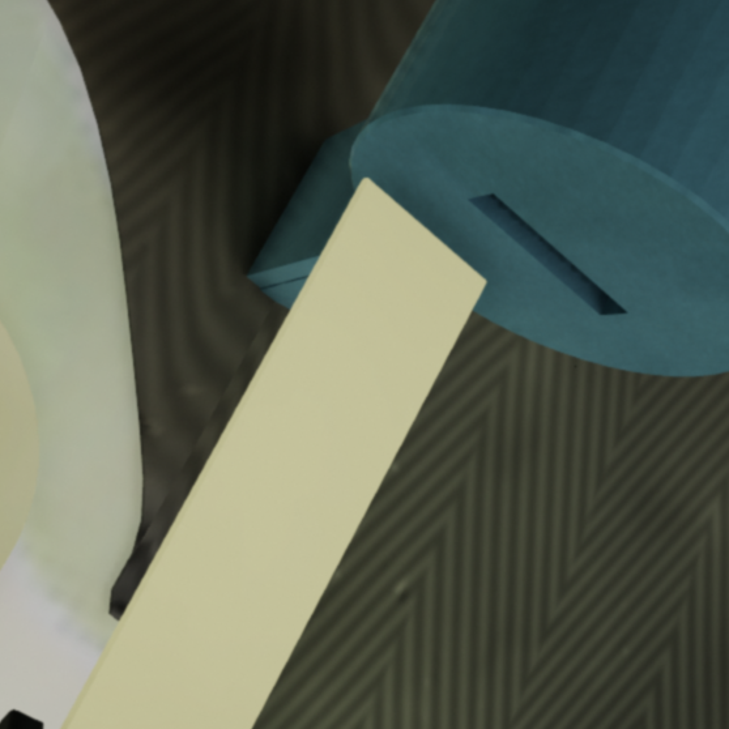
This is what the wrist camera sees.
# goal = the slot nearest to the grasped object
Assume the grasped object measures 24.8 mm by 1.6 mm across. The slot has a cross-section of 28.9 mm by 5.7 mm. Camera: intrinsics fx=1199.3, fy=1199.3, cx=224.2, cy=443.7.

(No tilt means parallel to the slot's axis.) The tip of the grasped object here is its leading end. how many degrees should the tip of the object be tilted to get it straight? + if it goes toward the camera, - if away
-3°

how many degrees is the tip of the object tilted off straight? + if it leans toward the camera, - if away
+3°

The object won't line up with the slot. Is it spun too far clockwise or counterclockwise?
It's spun 6° too far clockwise.

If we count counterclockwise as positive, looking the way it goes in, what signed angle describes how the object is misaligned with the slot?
-6°

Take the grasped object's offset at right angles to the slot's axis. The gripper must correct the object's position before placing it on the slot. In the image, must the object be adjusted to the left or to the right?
To the right

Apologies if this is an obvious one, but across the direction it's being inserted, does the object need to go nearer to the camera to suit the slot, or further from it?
further

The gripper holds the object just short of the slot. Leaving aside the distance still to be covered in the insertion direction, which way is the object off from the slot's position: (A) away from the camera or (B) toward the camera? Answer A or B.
B
